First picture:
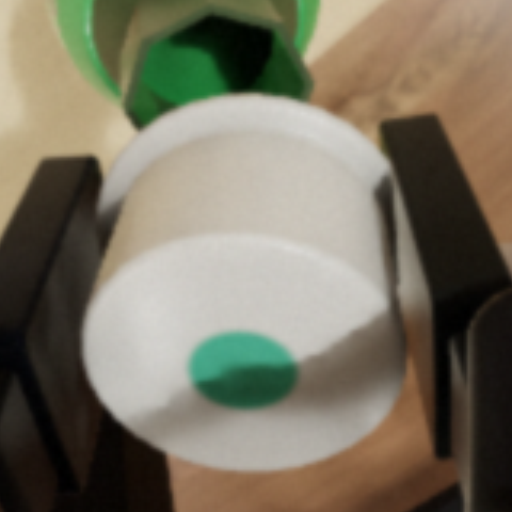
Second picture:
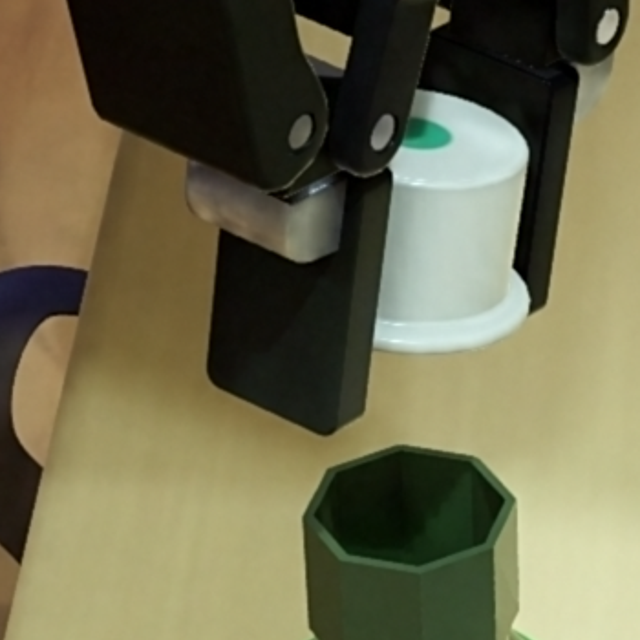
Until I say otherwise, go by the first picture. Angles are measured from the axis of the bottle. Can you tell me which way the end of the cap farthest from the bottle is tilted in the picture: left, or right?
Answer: Left
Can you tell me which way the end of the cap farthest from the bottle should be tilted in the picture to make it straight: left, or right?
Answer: Right
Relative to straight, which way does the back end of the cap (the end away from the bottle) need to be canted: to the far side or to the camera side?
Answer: Far side
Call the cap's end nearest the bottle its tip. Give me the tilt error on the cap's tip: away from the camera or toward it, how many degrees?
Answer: Away from the camera, 4°
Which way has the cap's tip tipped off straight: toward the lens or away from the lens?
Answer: Away from the lens, by 4°.
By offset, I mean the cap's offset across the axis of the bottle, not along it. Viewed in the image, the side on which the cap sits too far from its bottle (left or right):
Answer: Left
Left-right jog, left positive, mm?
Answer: -1.2 mm
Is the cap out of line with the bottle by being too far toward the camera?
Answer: No
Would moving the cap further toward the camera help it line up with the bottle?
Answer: Yes
